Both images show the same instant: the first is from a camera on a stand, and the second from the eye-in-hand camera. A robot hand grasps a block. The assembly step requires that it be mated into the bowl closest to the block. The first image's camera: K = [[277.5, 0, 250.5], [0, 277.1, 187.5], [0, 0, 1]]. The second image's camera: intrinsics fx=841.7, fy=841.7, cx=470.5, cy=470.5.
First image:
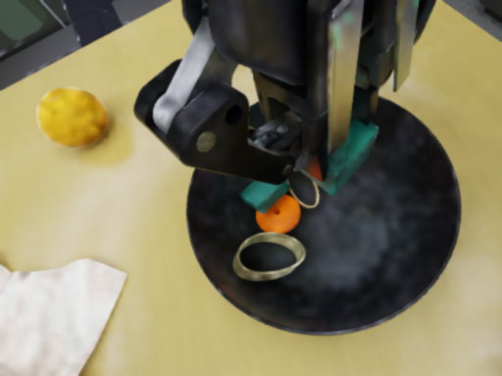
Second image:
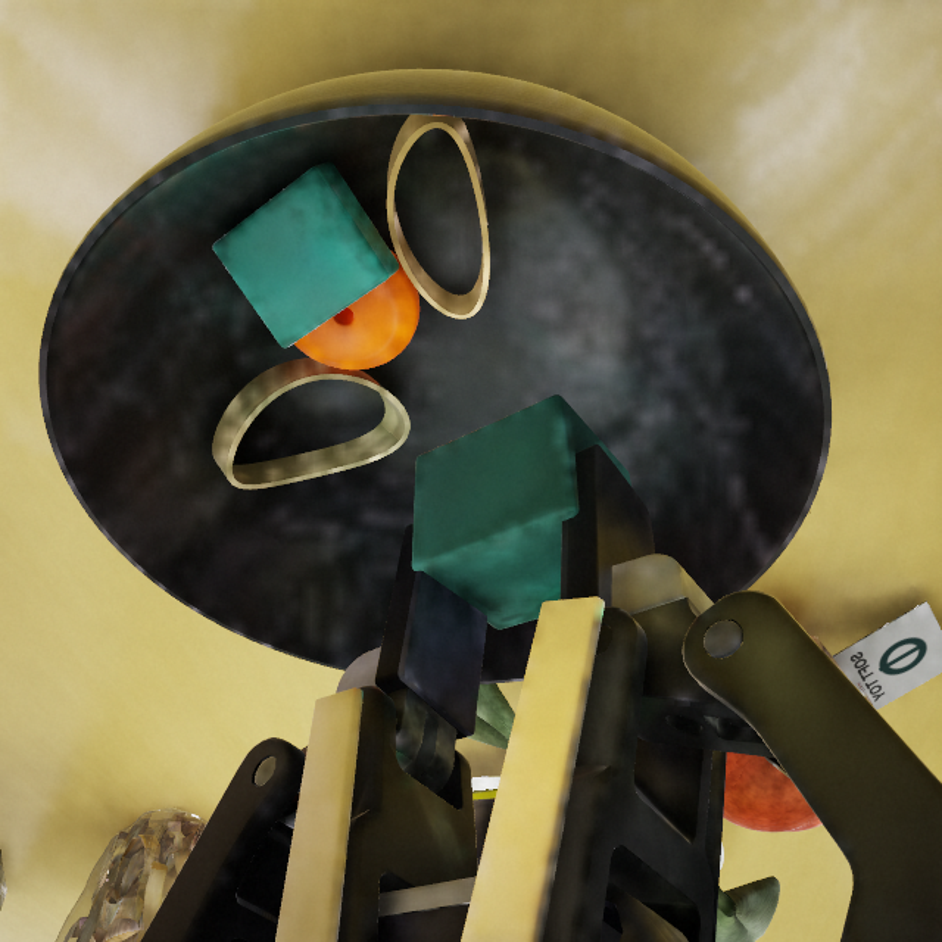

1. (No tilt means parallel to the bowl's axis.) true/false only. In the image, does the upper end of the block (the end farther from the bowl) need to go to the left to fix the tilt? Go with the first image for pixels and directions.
true

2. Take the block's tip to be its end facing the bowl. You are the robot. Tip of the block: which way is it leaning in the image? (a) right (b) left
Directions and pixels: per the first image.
b

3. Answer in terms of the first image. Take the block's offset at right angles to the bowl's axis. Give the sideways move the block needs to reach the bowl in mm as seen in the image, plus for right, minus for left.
-17 mm

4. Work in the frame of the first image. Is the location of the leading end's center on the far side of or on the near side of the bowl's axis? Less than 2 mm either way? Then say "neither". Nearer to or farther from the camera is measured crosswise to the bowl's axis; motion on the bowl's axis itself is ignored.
far side

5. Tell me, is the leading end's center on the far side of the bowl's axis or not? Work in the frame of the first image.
yes

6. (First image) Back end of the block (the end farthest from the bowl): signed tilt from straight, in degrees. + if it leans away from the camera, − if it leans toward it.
-7°

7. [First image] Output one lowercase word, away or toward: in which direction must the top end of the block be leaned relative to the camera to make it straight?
away
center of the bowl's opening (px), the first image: (306, 188)
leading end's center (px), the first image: (332, 161)
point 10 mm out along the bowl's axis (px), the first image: (305, 181)
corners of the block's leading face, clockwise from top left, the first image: (331, 128), (370, 154), (332, 197), (295, 168)
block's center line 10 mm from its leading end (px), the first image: (333, 155)
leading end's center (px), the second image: (522, 462)
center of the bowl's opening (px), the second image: (432, 484)
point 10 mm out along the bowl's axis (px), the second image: (428, 517)
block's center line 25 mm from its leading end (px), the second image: (523, 564)
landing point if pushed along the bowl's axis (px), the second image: (522, 449)
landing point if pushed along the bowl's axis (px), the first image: (332, 164)

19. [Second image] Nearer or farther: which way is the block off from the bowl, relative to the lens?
Nearer

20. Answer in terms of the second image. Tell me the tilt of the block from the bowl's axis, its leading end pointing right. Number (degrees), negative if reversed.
-1

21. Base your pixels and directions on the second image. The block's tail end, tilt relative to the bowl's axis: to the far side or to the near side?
far side

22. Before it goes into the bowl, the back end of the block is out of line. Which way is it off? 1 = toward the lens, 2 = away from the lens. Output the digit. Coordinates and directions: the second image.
2
